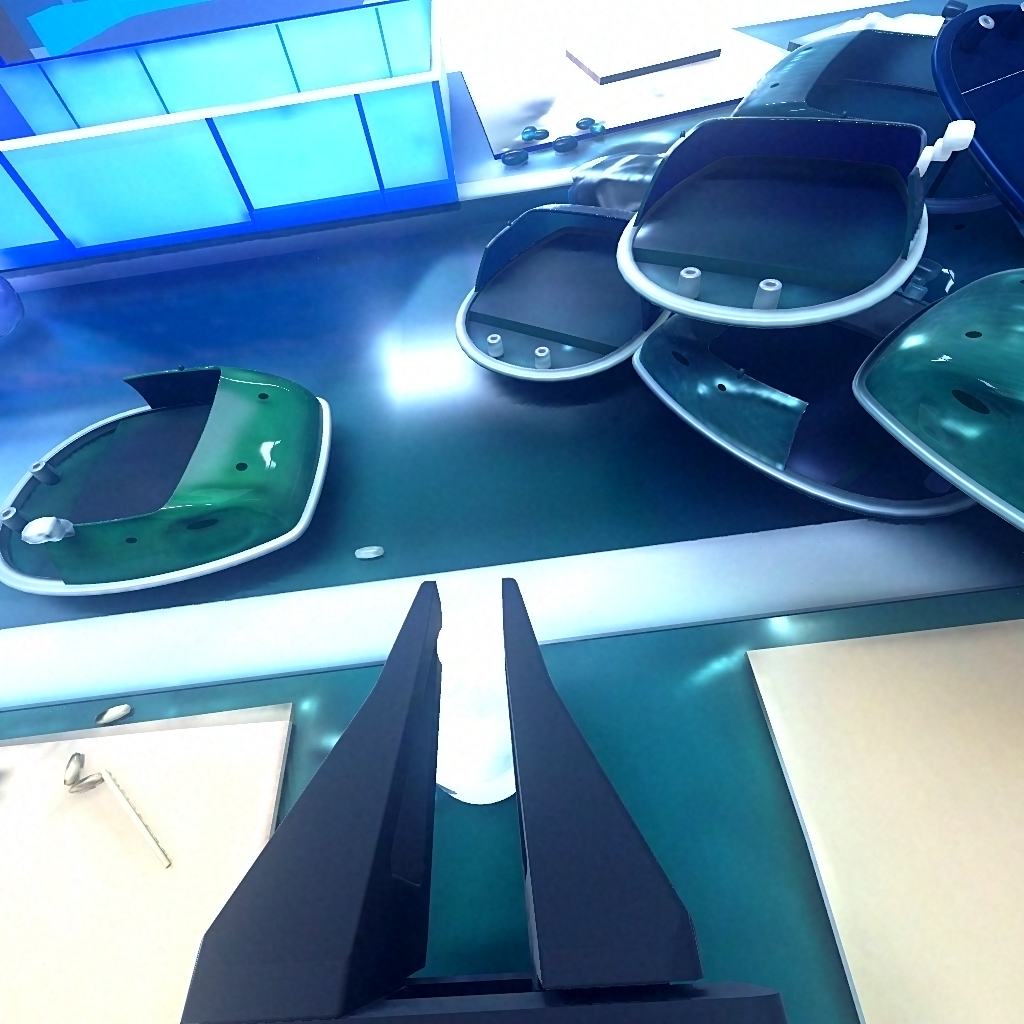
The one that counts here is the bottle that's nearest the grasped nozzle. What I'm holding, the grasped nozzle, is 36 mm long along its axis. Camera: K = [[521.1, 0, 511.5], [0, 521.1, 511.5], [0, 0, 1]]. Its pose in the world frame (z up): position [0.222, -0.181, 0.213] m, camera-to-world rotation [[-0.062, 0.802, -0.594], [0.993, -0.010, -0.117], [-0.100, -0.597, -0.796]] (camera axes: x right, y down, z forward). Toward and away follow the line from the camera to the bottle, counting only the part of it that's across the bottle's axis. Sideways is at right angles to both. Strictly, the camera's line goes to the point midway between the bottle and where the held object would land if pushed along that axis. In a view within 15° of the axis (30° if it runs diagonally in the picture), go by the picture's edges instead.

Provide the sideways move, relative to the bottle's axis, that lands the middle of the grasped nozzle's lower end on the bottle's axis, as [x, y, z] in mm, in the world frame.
[3.3, -7.9, 0.0]

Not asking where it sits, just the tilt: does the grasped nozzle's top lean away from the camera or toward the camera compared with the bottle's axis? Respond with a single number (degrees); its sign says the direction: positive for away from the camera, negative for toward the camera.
-16

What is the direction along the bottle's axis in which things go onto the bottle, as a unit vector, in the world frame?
[0.00, 0.00, -1.00]

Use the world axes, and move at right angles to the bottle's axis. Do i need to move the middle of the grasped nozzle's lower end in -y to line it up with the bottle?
Yes

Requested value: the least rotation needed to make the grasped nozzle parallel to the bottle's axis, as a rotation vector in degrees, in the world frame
[6, -15, 0]

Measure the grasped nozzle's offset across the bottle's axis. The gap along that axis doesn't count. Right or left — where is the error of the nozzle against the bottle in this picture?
Right

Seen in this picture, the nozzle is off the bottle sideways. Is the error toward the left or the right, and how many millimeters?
Toward the right, 8.5 mm
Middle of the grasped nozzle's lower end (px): (475, 652)
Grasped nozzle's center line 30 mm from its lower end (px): (465, 635)
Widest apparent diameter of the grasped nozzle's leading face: 67 px
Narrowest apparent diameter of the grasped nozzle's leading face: 64 px
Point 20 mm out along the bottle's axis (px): (437, 651)
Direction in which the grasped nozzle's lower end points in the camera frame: [0.01, 0.37, 0.93]
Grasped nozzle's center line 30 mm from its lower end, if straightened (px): (453, 599)
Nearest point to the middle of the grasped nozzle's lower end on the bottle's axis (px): (444, 663)
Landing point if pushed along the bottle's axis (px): (481, 668)
